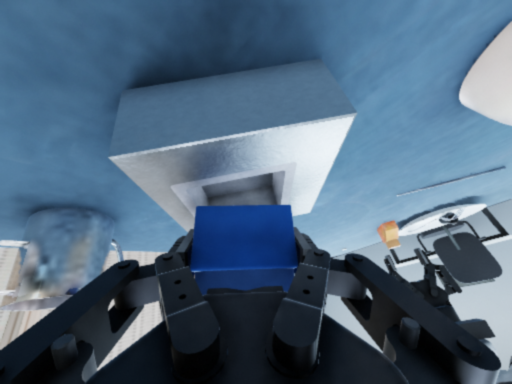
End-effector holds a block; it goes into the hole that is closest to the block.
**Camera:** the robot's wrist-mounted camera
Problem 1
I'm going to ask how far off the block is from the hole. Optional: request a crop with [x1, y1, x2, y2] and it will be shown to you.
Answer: [170, 130, 340, 300]
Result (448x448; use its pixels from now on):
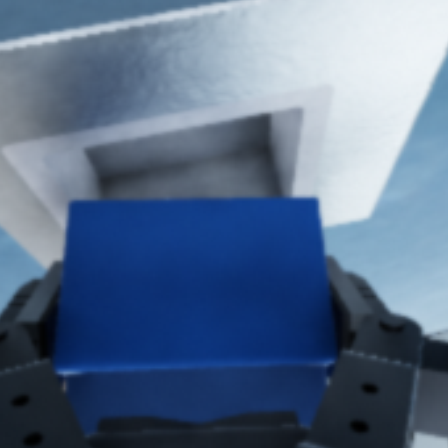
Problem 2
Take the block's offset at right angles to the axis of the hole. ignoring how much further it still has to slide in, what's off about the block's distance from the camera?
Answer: it's too far
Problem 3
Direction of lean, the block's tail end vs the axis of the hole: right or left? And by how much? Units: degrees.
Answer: 9 deg left
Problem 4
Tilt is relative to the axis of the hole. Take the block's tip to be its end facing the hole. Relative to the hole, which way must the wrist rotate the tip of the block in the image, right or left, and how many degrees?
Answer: Left, 9 degrees
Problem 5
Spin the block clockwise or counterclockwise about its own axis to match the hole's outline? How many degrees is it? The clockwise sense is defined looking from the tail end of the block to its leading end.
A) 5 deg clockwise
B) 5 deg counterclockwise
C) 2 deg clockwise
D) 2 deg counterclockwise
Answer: B
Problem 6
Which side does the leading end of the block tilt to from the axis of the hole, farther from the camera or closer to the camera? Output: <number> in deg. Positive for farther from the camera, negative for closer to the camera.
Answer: -4
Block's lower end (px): (195, 236)
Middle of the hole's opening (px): (188, 190)
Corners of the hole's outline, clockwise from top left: (38, 156), (304, 105), (289, 213), (105, 251)
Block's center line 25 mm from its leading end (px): (196, 322)
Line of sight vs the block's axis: 72 deg
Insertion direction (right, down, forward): [-0.20, -0.85, 0.49]
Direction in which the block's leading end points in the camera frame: [-0.04, -0.90, 0.43]
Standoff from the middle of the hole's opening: 9.0 mm
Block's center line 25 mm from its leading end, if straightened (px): (210, 318)
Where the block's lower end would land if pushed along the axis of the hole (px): (190, 210)
